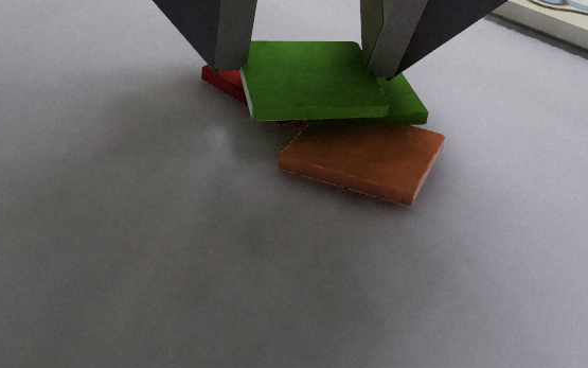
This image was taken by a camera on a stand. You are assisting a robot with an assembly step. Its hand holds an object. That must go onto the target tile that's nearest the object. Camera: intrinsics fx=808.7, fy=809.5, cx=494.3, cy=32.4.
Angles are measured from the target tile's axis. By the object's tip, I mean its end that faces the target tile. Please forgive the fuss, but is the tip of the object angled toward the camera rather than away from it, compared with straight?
No
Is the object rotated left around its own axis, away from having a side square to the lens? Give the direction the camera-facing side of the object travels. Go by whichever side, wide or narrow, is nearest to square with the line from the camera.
no
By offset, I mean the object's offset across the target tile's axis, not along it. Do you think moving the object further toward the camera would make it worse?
Yes
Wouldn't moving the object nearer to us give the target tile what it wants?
No
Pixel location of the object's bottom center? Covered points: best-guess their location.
(309,84)
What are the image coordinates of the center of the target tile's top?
(355,84)
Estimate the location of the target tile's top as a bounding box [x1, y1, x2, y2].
[284, 56, 430, 112]
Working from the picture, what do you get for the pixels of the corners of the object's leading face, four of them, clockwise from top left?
(234,52), (355,52), (388,117), (251,122)
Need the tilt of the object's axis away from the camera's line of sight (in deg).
59
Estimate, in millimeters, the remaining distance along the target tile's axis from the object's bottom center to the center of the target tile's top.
2.6 mm
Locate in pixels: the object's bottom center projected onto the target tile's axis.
(357,72)
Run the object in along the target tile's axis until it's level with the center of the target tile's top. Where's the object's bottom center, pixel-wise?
(307,96)
